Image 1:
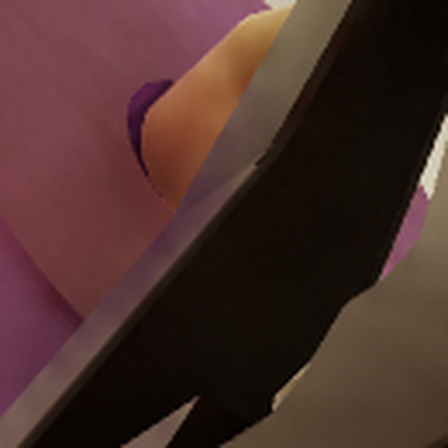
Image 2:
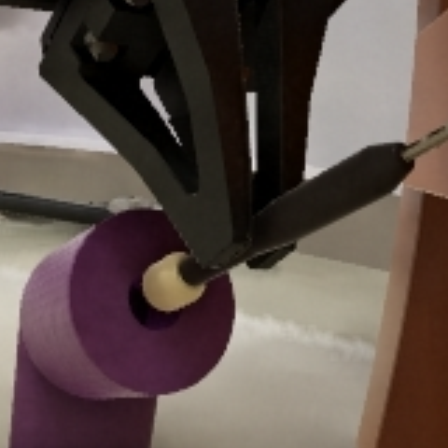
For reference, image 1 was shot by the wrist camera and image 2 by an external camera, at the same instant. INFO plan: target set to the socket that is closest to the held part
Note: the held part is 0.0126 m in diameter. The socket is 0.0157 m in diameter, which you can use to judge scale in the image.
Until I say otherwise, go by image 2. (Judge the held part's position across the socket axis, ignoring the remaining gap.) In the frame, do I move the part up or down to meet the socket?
down

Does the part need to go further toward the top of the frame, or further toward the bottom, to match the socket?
Further toward the bottom

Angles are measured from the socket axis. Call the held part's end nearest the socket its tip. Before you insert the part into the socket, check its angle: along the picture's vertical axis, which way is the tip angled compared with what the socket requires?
Down

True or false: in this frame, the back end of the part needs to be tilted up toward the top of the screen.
False

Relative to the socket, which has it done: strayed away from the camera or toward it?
away

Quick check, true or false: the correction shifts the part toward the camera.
True

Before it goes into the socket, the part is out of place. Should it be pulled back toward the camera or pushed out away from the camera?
Pulled back

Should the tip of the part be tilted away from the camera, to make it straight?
Yes

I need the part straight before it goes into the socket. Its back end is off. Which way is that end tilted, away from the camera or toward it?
Away from the camera.
